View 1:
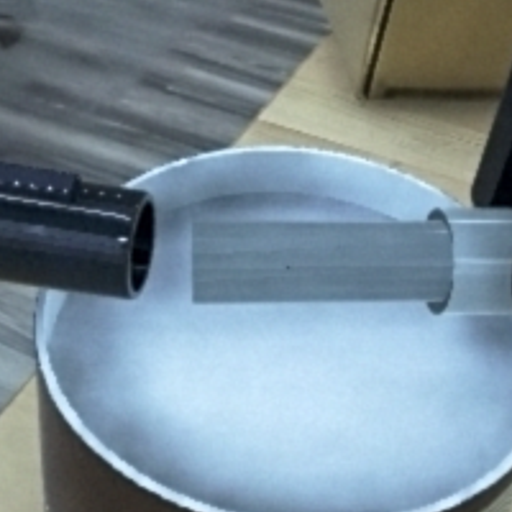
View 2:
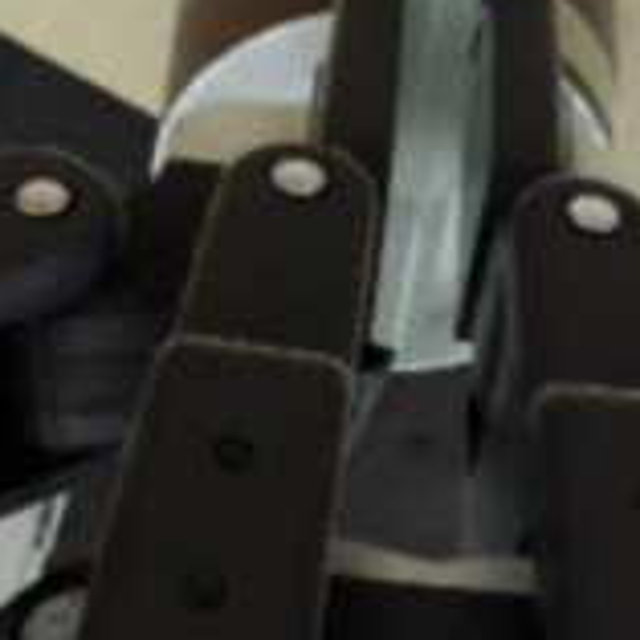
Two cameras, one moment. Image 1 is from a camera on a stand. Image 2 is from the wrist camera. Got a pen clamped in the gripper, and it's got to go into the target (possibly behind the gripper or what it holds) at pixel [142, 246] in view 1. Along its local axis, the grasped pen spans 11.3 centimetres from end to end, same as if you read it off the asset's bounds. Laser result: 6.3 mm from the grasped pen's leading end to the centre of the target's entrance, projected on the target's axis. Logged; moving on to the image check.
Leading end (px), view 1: (192, 262)
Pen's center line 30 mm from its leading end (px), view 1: (464, 261)
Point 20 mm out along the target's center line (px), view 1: (320, 272)
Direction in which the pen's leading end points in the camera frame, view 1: [-0.99, 0.01, -0.12]
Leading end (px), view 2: (391, 323)
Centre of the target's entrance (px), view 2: (354, 339)
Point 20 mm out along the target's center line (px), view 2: (402, 233)
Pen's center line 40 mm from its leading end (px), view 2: (434, 72)
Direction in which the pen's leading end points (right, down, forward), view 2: [-0.10, 0.75, 0.65]
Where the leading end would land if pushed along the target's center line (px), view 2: (376, 354)
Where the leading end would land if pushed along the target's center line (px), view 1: (133, 254)

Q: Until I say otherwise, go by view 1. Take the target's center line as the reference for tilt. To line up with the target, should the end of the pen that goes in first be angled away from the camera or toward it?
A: away

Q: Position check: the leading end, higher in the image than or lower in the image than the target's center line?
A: Lower

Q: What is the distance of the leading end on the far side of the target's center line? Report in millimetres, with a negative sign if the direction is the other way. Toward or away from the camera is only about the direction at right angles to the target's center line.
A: -3.6

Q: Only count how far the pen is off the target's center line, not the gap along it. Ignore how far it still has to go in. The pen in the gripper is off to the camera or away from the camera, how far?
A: To the camera, 3.6 mm.

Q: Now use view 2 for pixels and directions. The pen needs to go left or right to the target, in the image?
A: Left

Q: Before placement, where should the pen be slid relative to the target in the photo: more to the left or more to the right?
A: It should be slid more to the left.
